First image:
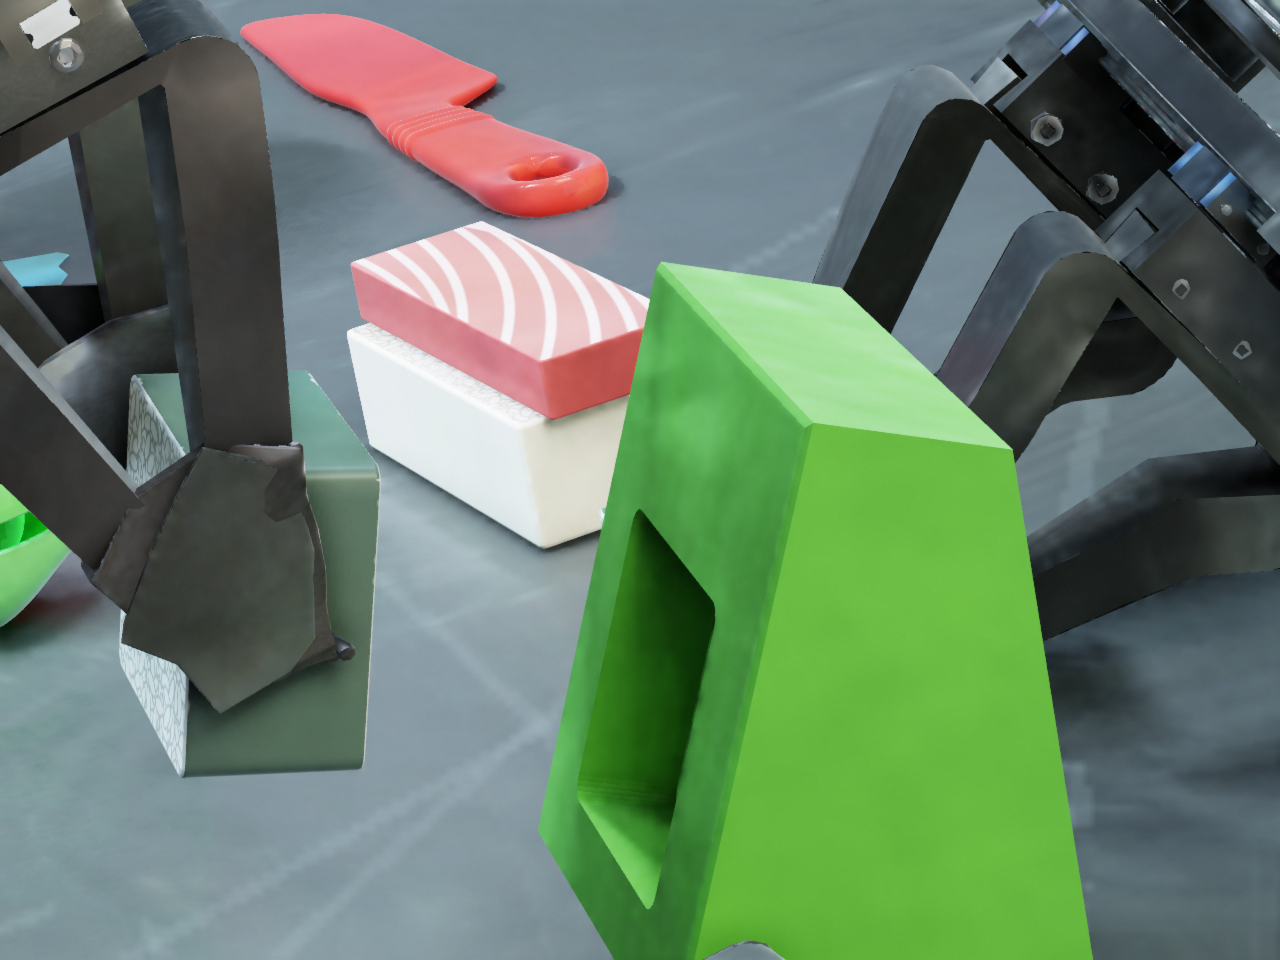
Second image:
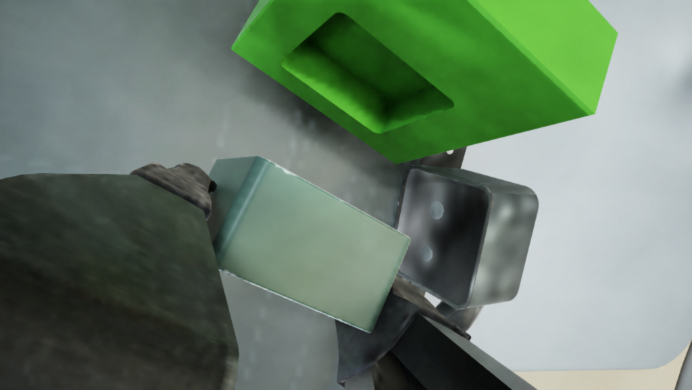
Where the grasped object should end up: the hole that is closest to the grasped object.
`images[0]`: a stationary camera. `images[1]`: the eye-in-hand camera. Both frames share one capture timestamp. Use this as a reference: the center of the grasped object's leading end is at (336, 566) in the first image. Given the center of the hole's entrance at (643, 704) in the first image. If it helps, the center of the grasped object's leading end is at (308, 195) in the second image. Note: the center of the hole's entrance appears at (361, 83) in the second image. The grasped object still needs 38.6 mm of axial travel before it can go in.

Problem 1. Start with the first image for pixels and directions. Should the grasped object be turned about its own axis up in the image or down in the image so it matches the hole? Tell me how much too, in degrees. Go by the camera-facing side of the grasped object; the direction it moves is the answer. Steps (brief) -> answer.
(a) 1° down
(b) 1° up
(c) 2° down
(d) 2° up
Across its leading end, its midline runs from (327, 714) to (344, 415)
Matched to the hole, that would run from (328, 716) to (343, 414)
So it's rolled about 2° down in the image
So: d

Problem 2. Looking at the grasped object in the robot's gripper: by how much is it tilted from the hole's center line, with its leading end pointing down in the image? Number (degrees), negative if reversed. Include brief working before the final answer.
Leading end at (336, 566)
10 mm back along its center line: (251, 569)
If it were straight, that would be at (251, 556)
The difference has a component of 13.2 px down in the image
At about 8.73 px/mm, that's 13.2 / 8.73 = 1.5 mm
Its tail end leans asin(1.5 / 10) = 9° that way, so its leading end points up in the image
So: -9

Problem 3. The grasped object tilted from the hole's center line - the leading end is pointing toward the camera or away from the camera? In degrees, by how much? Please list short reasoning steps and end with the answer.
If it were straight, the grasped object would be seen about 77° from end-on
It's seen about 76° from end-on
Its tail end leans 77 - 76 = 1° toward the camera, so its leading end points away from the camera
So: away, 1°

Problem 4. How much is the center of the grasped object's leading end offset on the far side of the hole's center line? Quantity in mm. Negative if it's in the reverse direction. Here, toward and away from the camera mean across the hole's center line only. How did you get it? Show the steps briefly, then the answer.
The first image: leading end at (336, 566), hole at (643, 704)
The second image: leading end at (308, 195), hole at (361, 83)
Let g be the gap along the axis, d the offset away from the first image's camera, and s the offset downward in the first image
s ≈ -11.8 mm
In the first image it looks 37.0 mm out along the axis: 0.96 g + 0.3 d = 37.0
In the second image it looks 0.0 mm across the axis (right is positive): -1.0 d - 0.04 s = 0.0
Solving: g = 38.4 mm, d = 0.5 mm
So: 0.5

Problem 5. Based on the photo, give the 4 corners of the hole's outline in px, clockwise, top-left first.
(636, 503), (718, 608), (650, 916), (574, 794)

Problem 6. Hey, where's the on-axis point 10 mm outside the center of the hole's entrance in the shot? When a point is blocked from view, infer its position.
(562, 695)

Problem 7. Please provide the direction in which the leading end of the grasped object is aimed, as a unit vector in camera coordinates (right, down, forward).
[0.95, -0.03, 0.30]

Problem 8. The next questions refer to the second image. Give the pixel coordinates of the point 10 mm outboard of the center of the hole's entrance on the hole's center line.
(347, 113)

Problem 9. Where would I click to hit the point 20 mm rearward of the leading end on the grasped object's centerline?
(269, 278)

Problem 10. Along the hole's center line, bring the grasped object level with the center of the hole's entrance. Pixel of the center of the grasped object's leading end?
(372, 60)

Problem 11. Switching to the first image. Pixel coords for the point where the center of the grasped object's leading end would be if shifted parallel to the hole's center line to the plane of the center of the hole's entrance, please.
(654, 605)
